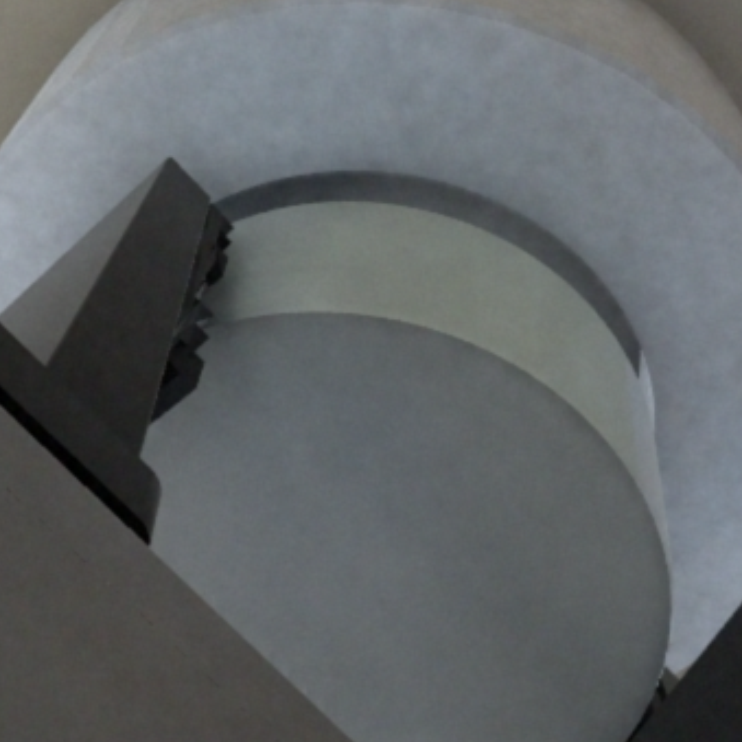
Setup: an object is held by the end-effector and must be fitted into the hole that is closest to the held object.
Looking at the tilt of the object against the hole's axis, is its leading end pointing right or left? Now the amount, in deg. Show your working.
Leading end at (358, 469)
20 mm back along its center line: (341, 567)
If it were straight, that would be at (346, 578)
The difference has a component of 6.6 px left
At about 9.32 px/mm, that's 6.6 / 9.32 = 0.7 mm
Its tail end leans asin(0.7 / 20) = 2° that way, so its leading end points right
Answer: right, 2 degrees
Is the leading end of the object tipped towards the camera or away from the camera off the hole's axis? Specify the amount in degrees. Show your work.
Leading end at (358, 469)
20 mm back along its center line: (341, 567)
If it were straight, that would be at (346, 578)
The difference has a component of 10.5 px towards the camera
At about 7.26 px/mm, that's 10.5 / 7.26 = 1.4 mm
Its tail end leans asin(1.4 / 20) = 4° that way, so its leading end points away from the camera
Answer: away, 4 degrees
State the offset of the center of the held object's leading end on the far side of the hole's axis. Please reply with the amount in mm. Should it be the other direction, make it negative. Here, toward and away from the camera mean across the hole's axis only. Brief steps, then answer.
Leading end at (358, 469), hole at (362, 430)
Gap along the axis ≈ 8.2 mm
Pushed straight in, it lands at (363, 431)
Its miss has a component of 0.3 px away from the camera
Scale that way ≈ 6.64 px/mm
Offset = 0.3 / 6.64 = 0.0 mm
Answer: 0.0
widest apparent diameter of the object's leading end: 581 px
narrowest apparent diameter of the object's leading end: 494 px
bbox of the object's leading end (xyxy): [78, 201, 655, 700]
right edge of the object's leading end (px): (651, 511)
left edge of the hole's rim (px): (83, 397)
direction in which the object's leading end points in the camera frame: [0.15, -0.40, 0.90]
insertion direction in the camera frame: [0.12, -0.47, 0.87]
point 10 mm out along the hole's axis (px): (357, 478)
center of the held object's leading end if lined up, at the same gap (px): (358, 469)
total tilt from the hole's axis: 5 degrees
